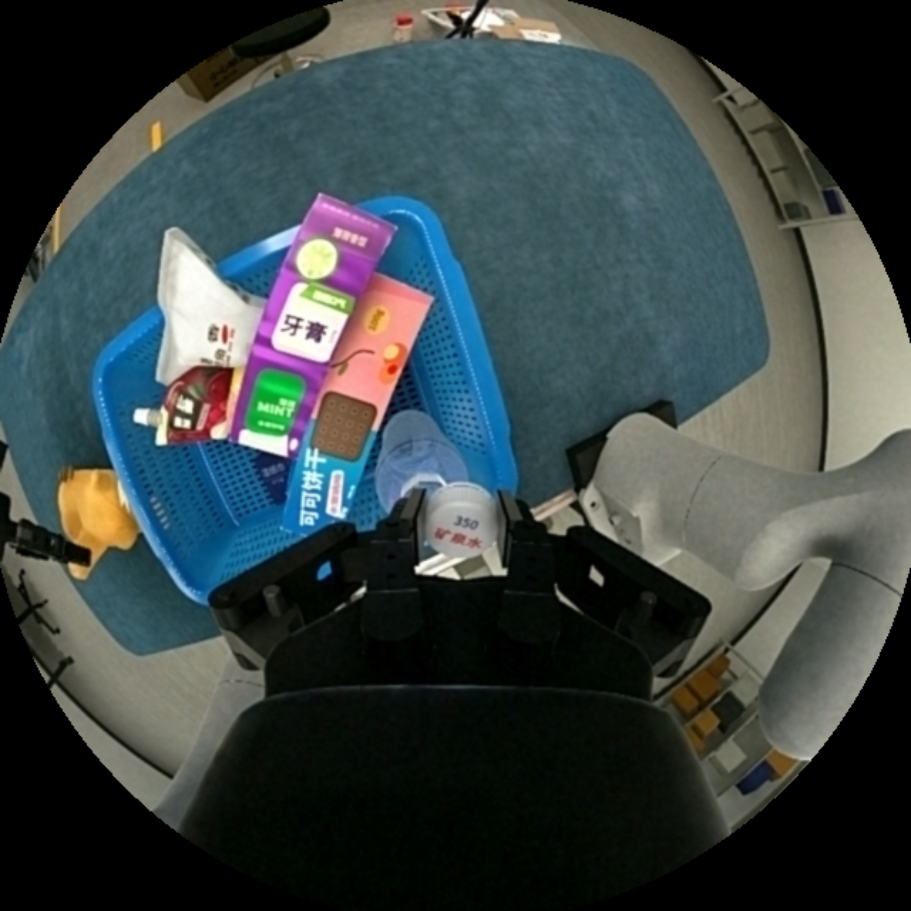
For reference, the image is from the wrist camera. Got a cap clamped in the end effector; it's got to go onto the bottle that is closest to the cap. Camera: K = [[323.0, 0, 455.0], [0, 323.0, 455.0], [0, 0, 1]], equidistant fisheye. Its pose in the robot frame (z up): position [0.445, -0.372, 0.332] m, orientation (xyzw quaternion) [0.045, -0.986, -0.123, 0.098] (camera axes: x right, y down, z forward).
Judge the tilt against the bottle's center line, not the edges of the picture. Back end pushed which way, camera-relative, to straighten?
Toward the camera.

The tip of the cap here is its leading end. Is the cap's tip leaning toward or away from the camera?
It's leaning toward the camera.

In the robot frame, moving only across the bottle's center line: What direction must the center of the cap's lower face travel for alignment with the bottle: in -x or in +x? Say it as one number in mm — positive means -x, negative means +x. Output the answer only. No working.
-15

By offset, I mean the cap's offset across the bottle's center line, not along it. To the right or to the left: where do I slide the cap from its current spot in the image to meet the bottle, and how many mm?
To the left, 14 mm

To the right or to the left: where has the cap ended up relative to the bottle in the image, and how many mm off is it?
To the right, 14 mm

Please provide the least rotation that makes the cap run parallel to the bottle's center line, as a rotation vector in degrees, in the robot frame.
[13, -10, 0]

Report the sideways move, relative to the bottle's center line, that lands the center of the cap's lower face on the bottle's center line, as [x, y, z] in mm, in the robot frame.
[14.5, 2.6, 0.0]
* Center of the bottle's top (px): (428, 505)
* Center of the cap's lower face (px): (461, 511)
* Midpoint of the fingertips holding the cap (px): (461, 512)
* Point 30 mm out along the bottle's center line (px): (435, 533)
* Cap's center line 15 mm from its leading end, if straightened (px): (468, 525)
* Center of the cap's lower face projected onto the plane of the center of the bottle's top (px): (456, 501)
